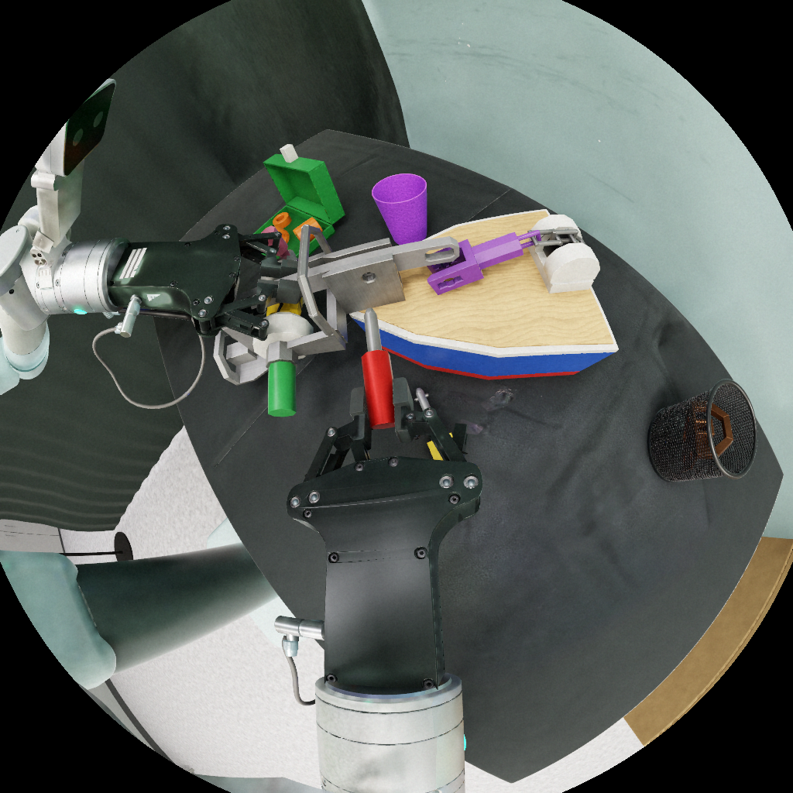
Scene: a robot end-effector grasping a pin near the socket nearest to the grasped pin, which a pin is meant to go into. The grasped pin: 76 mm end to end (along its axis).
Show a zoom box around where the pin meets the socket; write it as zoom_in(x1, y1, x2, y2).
zoom_in(300, 230, 430, 360)
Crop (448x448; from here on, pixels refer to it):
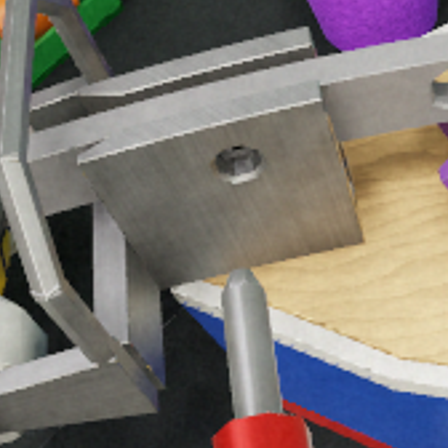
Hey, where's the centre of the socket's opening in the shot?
[238, 164]
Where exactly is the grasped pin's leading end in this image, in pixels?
[241, 273]
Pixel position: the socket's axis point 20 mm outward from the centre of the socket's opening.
[246, 241]
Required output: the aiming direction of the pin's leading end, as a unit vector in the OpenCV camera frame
[-0.14, -0.95, 0.27]
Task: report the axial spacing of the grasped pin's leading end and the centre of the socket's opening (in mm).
28.9 mm
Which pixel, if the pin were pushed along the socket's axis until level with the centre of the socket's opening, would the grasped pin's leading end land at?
[229, 158]
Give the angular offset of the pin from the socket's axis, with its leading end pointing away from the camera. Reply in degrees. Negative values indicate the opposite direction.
-1
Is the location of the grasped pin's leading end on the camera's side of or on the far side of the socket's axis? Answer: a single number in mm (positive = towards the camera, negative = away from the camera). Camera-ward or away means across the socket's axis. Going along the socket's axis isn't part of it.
2.2
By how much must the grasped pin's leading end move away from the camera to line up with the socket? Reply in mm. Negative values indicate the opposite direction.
2.2
